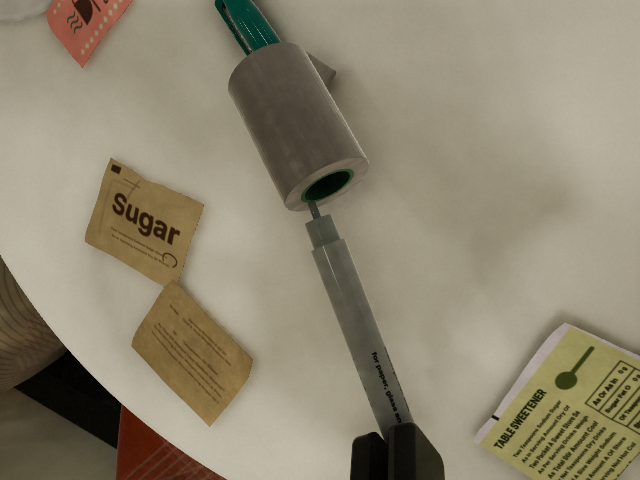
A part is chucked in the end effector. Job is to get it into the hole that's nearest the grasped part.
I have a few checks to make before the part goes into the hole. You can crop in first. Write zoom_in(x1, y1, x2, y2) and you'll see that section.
zoom_in(220, 140, 420, 340)
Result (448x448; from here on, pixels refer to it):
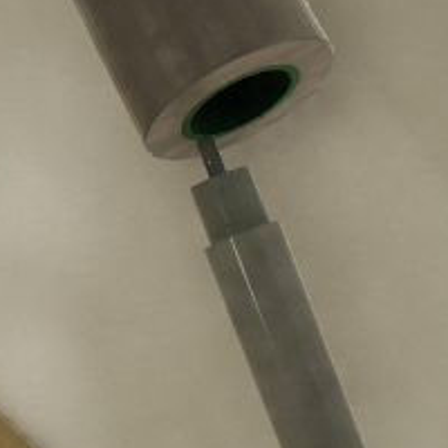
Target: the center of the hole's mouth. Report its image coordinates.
(240, 103)
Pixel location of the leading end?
(202, 135)
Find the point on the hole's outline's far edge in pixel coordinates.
(249, 121)
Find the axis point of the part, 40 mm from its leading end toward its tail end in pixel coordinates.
(303, 398)
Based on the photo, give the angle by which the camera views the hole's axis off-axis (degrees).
69 deg
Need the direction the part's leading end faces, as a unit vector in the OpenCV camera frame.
[-0.36, -0.93, 0.07]
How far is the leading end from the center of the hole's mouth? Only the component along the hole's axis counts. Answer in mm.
2.6 mm
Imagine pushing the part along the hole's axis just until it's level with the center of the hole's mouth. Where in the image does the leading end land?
(195, 120)
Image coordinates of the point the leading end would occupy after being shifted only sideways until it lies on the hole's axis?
(248, 118)
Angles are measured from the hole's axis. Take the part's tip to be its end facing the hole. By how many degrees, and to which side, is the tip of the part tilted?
7° to the right
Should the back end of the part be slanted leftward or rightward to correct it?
It should be slanted rightward.
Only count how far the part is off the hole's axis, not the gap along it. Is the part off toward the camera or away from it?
toward
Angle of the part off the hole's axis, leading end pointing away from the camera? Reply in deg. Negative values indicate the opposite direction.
-11
